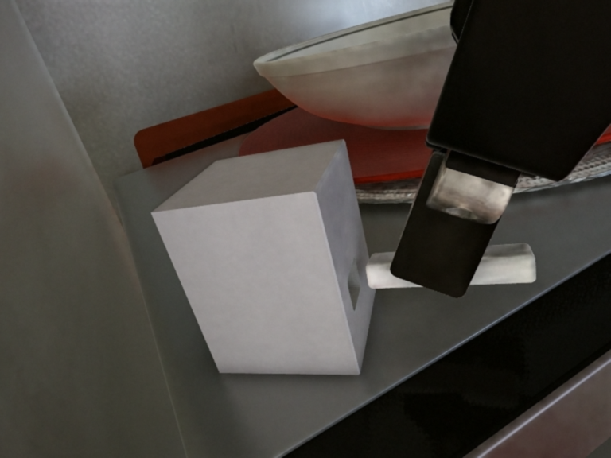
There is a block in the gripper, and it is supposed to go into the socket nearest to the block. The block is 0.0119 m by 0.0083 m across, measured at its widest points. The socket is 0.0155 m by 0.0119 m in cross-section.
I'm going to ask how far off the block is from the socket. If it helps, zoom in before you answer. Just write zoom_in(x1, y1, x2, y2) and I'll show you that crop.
zoom_in(290, 120, 520, 350)
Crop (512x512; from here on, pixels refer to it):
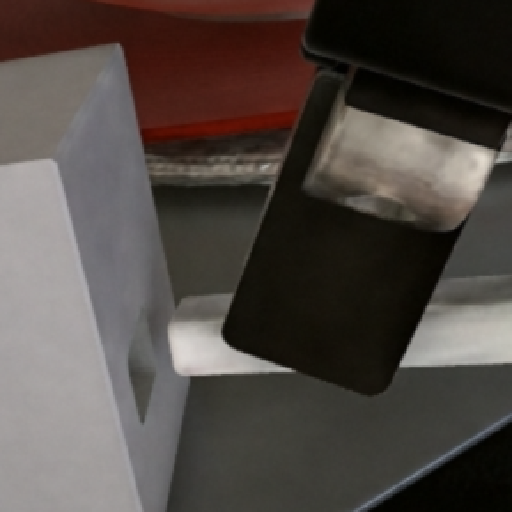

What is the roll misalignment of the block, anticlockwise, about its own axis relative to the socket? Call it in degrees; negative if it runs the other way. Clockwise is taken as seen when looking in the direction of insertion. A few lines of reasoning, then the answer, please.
Across its leading end, its midline runs from [172, 309] to [180, 361]
Matched to the socket, that would run from [171, 311] to [181, 359]
So it's rolled about 10° clockwise
=> -10

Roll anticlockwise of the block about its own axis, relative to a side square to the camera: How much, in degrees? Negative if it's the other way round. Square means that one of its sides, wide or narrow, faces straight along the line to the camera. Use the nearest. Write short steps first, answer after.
Across its leading end, its midline runs from [172, 309] to [180, 361]
Square to the camera, that would run from [174, 307] to [178, 364]
So it's rolled about 22° anticlockwise
=> +22

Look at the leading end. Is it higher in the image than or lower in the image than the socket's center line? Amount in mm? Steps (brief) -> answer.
Leading end at [176, 335], socket at [142, 364]
Gap along the axis ≈ 5.1 mm
Pushed straight in, it lands at [141, 337]
Its miss has a component of 26.9 px toward the top of the picture
Scale that way ≈ 6.85 px/mm
Offset = 26.9 / 6.85 = 3.9 mm
=> Higher, 3.9 mm

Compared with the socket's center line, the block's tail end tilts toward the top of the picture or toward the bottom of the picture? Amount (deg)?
Down, 1°

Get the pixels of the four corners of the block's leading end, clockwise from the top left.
[179, 294], [187, 345], [173, 379], [164, 324]

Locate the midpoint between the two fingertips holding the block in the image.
[308, 333]

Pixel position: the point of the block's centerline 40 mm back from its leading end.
[476, 319]

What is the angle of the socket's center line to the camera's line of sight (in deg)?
77°

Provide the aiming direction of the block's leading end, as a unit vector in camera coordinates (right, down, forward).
[-0.93, 0.09, 0.35]
